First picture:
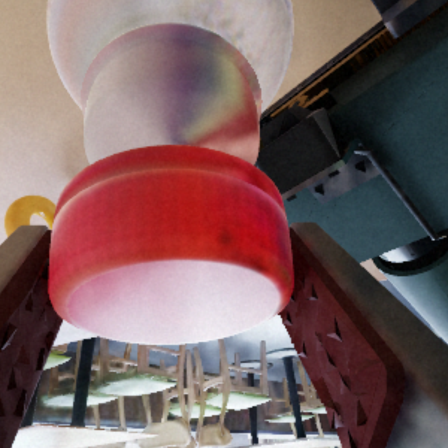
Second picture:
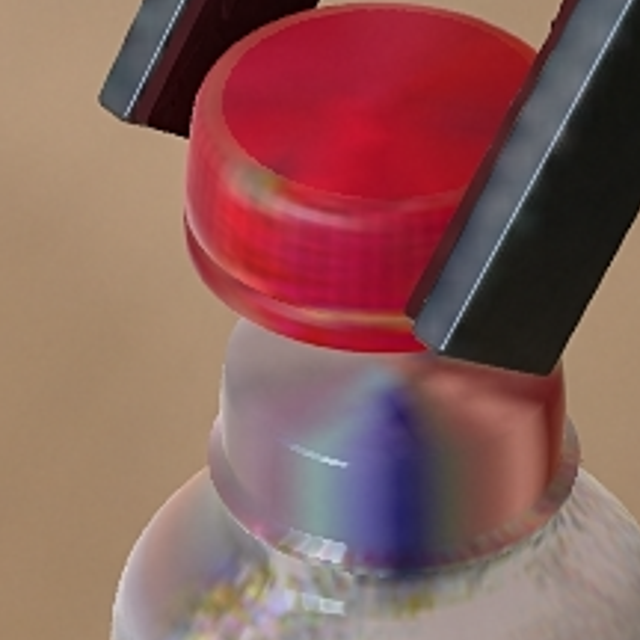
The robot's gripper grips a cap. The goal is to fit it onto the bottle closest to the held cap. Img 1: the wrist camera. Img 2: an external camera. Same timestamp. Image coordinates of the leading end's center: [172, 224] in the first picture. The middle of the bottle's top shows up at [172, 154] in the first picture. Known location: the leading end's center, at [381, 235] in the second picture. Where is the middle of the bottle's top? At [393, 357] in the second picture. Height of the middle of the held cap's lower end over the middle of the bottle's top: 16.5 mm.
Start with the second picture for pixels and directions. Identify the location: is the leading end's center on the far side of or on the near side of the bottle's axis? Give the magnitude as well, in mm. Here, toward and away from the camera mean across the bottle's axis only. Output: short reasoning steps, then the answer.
The second picture: leading end at [381, 235], bottle at [393, 357]
The first picture: leading end at [172, 224], bottle at [172, 154]
Let g be the gap along the axis, d the offset away from the second picture's camera, and s the offset to the right in the second picture
s ≈ -1.2 mm
In the second picture it looks 12.7 mm out along the axis: 0.8 g + 0.6 d = 12.7
In the first picture it looks 12.8 mm out along the axis: 0.71 g - 0.45 d - 0.54 s = 12.8
Solving: g = 16.5 mm, d = -0.9 mm
So: near side, 0.9 mm
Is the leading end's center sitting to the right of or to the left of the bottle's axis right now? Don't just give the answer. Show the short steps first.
Leading end at [381, 235], bottle at [393, 357]
Gap along the axis ≈ 16.5 mm
Pushed straight on, it lands at [381, 362]
Its miss has a component of 11.8 px left
Scale that way ≈ 9.47 px/mm
Offset = 11.8 / 9.47 = 1.2 mm
So: left
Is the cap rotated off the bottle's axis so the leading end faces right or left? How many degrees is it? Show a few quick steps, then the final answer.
Leading end at [381, 235]
10 mm back along its center line: [382, 158]
If it were straight, that would be at [381, 157]
The difference has a component of 1.3 px right
At about 9.67 px/mm, that's 1.3 / 9.67 = 0.1 mm
Its rear end leans asin(0.1 / 10) = 1° that way, so its leading end points left
So: left, 1°
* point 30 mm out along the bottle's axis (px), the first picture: [172, 286]
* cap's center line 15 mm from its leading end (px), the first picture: [174, 298]
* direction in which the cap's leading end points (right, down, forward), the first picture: [-0.06, -0.84, 0.53]
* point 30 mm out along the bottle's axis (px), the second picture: [393, 124]
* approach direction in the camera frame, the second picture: [0.02, 0.82, 0.58]
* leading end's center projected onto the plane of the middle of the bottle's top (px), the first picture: [172, 159]
